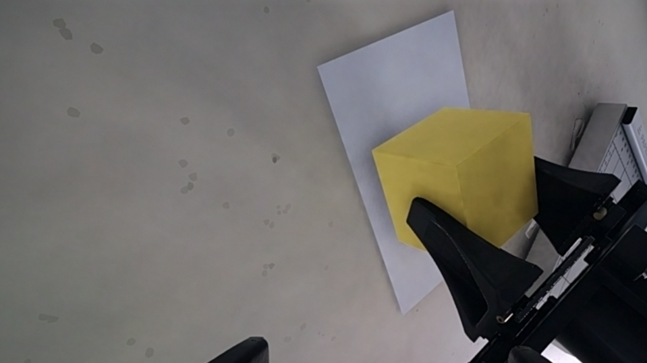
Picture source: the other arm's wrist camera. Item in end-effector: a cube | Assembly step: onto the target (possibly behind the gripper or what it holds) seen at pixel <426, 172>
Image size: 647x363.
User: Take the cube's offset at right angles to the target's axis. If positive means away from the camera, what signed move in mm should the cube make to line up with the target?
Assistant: +24.6 mm
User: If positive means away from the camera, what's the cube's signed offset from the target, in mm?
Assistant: -24.6 mm
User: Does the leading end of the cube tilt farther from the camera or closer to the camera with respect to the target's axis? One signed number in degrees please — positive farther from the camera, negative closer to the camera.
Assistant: -1
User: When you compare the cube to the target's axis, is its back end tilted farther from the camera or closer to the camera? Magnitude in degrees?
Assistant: Farther, 1 degree
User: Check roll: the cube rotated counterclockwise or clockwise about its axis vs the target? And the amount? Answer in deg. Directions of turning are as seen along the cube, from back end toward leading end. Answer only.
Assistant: 0 degrees
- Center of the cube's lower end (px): (420, 174)
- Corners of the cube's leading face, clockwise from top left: (370, 150), (443, 106), (460, 193), (398, 241)
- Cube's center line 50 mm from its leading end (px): (489, 189)
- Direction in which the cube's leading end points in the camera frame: [-0.69, -0.26, 0.67]
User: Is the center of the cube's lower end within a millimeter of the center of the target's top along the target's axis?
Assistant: No
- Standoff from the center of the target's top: 19.0 mm
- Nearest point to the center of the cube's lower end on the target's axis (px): (447, 177)
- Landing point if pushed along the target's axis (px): (399, 169)
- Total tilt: 1 degree
